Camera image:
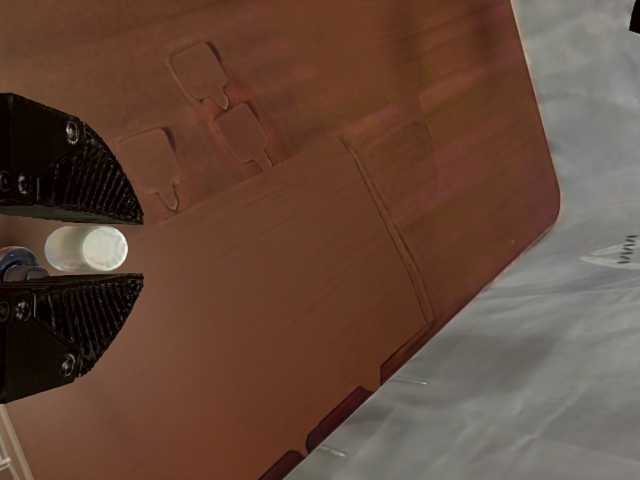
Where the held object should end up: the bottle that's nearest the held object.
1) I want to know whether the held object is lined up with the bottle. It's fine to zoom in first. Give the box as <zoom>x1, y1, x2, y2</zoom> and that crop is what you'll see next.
<zoom>0, 180, 160, 340</zoom>
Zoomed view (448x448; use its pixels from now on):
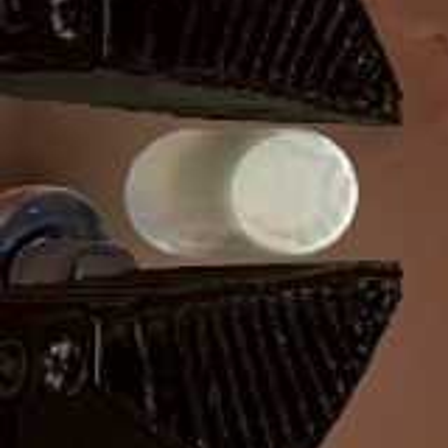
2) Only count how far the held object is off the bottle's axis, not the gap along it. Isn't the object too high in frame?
Yes
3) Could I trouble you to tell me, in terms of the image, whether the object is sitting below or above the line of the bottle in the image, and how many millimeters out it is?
Above, 14.1 mm
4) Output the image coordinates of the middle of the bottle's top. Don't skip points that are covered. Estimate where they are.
(100, 281)
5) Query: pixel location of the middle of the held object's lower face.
(193, 192)
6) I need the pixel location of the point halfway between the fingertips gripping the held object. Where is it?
(307, 192)
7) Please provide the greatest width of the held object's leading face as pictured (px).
137 px
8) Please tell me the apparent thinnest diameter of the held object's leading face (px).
127 px
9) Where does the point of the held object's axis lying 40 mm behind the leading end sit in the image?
(284, 193)
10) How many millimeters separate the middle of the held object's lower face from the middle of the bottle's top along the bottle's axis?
Hard to tell from nearly end-on: roughly 40 to 69 mm. A look from the side would help.
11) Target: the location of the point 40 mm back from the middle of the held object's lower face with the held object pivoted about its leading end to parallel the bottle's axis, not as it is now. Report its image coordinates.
(286, 189)
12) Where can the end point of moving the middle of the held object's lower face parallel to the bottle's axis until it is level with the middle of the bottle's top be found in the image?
(102, 195)
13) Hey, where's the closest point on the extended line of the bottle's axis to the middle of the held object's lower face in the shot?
(191, 296)
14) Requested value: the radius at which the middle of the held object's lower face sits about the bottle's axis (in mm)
14.1 mm
